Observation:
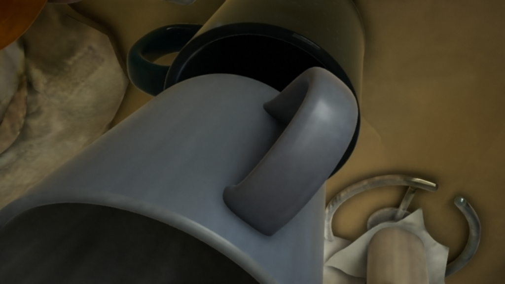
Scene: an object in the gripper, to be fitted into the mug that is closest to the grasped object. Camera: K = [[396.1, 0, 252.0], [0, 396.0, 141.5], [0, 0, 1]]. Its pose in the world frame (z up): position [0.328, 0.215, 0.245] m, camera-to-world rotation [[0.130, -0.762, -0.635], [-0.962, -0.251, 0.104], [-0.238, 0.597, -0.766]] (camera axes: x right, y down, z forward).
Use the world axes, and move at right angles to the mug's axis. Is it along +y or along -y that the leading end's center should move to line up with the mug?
-y
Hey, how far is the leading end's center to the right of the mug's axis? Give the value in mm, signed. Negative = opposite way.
-4
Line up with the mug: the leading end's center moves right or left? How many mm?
right, 4 mm
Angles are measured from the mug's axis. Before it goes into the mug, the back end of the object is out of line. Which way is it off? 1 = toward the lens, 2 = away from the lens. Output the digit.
1
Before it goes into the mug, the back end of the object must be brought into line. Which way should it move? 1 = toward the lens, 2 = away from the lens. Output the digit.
2
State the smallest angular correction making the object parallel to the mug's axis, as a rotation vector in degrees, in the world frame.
[1, -7, 0]
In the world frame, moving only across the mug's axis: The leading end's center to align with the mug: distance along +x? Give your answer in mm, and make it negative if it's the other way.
-2
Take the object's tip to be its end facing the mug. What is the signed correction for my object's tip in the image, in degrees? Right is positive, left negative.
-2°
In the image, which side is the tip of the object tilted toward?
Right
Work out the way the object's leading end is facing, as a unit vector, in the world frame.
[-0.12, -0.02, -0.99]
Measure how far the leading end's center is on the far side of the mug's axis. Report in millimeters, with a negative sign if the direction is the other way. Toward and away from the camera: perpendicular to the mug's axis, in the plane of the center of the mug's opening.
-1
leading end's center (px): [232, 158]
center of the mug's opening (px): [256, 122]
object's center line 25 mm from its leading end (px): [213, 193]
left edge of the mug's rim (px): [171, 86]
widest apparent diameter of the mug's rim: 185 px
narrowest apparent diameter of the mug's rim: 149 px
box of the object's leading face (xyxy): [148, 72, 324, 227]
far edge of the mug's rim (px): [231, 181]
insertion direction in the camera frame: [0.24, -0.60, 0.77]
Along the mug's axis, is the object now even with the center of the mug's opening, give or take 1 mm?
no
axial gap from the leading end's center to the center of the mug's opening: 31 mm
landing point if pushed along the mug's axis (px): [250, 117]
